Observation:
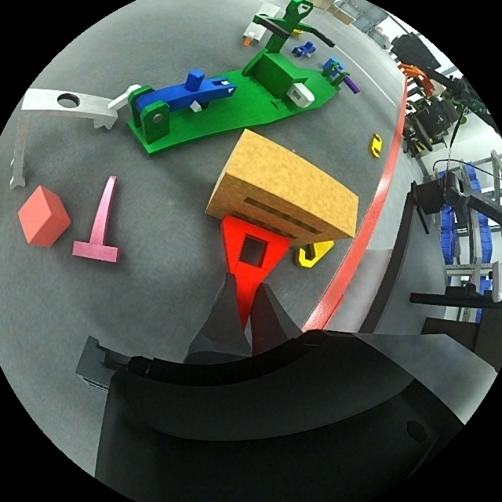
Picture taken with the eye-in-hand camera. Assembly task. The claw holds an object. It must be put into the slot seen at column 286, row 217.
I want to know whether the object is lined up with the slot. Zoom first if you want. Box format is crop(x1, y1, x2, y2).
crop(140, 110, 360, 330)
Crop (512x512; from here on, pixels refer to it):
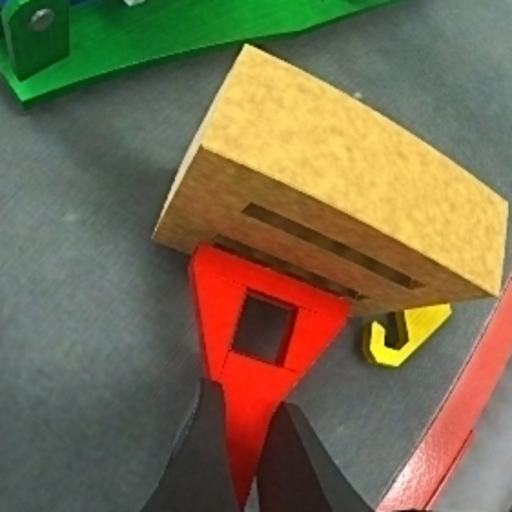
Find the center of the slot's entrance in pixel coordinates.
[341, 250]
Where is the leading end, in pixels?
[276, 274]
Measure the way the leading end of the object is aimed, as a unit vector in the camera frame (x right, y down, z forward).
[0.27, -0.95, 0.16]
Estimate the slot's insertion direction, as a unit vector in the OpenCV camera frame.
[0.28, -0.95, 0.16]
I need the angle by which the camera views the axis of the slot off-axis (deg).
68
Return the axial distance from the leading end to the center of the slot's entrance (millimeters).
3.4
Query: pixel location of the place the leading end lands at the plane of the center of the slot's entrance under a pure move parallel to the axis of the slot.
[278, 266]
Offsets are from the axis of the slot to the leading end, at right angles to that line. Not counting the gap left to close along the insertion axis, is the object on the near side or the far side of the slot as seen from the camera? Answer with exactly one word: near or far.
far
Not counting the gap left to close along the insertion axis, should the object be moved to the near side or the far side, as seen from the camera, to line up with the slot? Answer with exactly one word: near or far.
near
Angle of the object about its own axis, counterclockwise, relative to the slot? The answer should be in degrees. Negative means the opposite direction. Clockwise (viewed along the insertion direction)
1
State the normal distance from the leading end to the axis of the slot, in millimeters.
35.3
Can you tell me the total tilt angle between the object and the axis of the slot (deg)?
0
